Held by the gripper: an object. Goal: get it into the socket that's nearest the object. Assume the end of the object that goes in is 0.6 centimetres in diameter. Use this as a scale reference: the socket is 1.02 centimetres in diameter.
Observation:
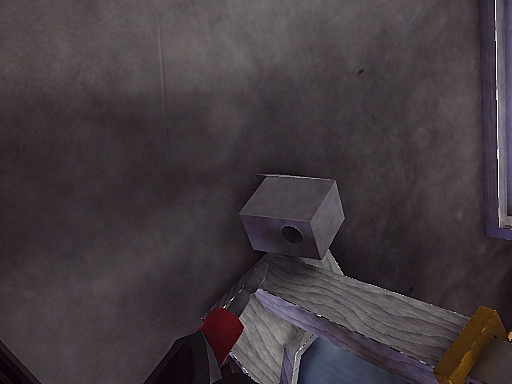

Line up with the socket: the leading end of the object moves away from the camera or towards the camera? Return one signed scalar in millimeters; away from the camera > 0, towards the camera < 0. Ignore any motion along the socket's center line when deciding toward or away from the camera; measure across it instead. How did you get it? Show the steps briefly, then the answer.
Leading end at (265, 264), socket at (291, 234)
Gap along the axis ≈ 15.0 mm
Pushed straight in, it lands at (280, 240)
Its miss has a component of 10.8 px away from the camera
Scale that way ≈ 1.39 px/mm
Offset = 10.8 / 1.39 = 7.8 mm
So: -7.8
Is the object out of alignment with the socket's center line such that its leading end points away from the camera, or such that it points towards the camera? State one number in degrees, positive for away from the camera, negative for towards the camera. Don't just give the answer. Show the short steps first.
If it were straight, the object would be seen about 56° from end-on
It's seen about 54° from end-on
Its back end leans 56 - 54 = 2° towards the camera, so its leading end points away from the camera
So: 2
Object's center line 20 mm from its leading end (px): (243, 297)
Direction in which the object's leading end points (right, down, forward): [0.47, -0.58, 0.67]
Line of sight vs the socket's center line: 52°
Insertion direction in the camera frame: [0.46, -0.61, 0.64]
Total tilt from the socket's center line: 2°
